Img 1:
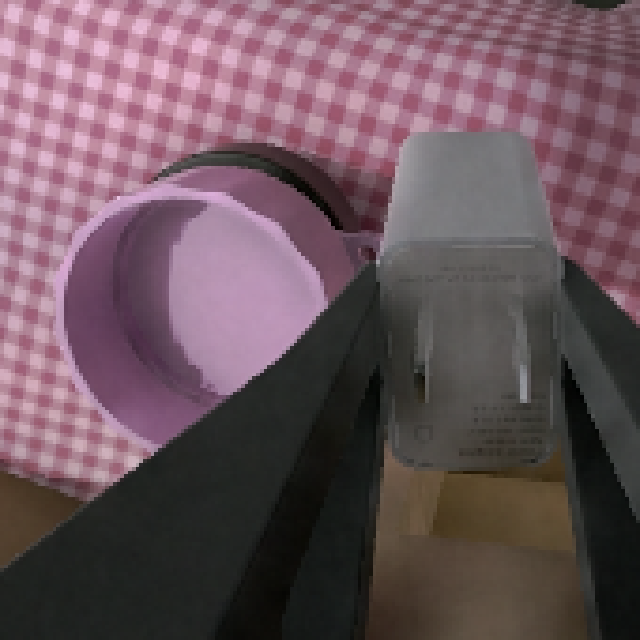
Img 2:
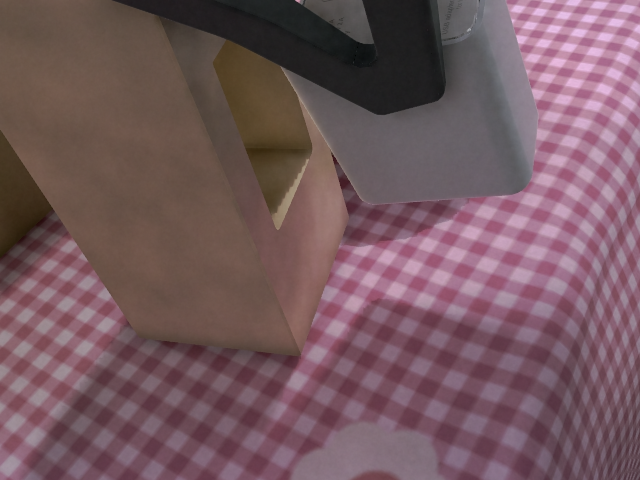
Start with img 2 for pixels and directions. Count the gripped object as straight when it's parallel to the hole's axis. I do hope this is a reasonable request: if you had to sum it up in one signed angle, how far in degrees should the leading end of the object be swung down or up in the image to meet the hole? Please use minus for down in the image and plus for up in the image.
+7°
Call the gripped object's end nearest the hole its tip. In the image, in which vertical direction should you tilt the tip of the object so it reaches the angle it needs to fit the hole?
Up
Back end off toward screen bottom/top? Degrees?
Toward screen top, 7°
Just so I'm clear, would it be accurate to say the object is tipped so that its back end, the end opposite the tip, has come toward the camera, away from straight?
Yes
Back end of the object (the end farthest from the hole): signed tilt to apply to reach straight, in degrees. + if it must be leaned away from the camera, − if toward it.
6°
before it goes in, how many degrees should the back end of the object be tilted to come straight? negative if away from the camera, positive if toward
-6°
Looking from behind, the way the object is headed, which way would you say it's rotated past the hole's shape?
Counterclockwise.
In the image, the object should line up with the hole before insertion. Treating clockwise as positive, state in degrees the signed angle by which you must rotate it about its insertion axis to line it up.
+8°
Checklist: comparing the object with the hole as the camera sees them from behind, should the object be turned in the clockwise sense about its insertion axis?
Yes
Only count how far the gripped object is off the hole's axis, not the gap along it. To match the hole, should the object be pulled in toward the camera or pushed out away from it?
Pulled in
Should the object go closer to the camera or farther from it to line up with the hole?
Closer
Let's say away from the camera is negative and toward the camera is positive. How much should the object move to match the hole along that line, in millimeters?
+6 mm
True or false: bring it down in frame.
True
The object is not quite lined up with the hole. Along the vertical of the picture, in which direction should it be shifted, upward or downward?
Downward
